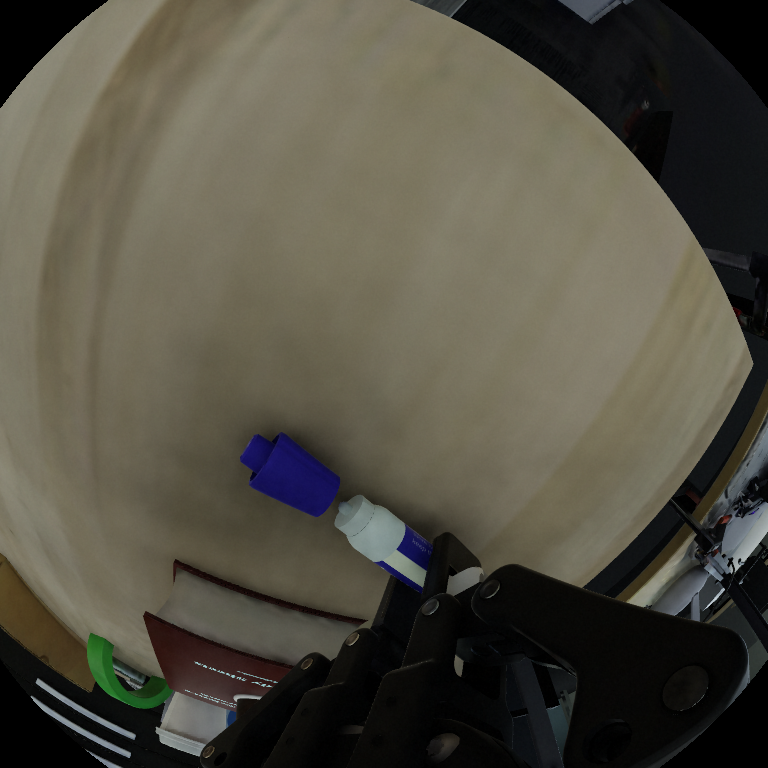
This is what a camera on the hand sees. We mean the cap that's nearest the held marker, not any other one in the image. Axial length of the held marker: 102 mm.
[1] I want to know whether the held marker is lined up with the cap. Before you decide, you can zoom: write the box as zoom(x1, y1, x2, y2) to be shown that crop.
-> zoom(290, 430, 460, 600)
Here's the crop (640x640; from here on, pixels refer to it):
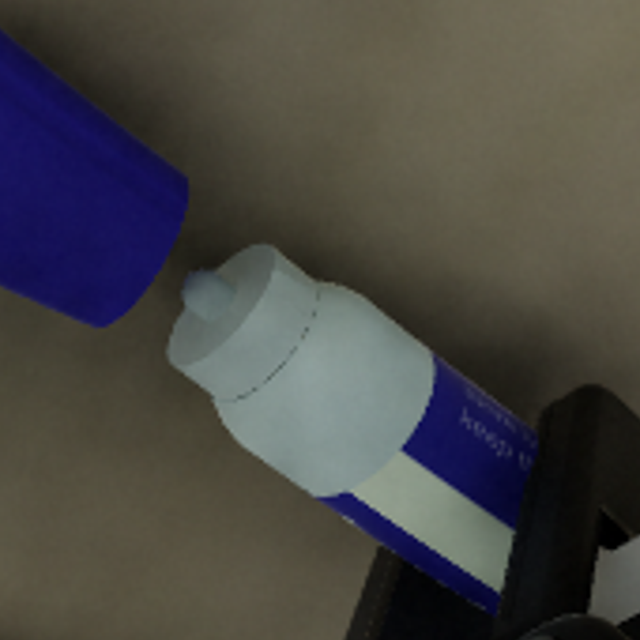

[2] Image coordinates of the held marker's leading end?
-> [187, 278]

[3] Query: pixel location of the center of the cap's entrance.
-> [135, 248]

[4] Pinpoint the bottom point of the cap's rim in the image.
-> [93, 319]

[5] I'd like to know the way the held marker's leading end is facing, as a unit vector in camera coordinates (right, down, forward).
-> [-0.69, -0.70, -0.18]

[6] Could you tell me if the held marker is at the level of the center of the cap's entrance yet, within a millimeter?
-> no

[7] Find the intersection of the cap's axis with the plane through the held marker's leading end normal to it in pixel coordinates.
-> [188, 278]

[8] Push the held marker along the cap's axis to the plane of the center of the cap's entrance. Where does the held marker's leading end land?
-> [134, 247]

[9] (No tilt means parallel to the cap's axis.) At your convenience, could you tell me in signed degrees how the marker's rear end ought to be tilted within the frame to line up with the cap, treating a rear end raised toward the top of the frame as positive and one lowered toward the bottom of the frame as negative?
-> +10°

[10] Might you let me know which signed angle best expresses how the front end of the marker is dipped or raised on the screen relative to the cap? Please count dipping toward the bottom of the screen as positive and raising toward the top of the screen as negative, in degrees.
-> -10°

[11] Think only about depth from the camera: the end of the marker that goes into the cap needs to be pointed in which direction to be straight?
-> Toward the camera

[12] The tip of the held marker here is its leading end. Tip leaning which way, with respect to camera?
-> Away from the camera.

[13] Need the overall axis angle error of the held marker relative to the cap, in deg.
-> 10°
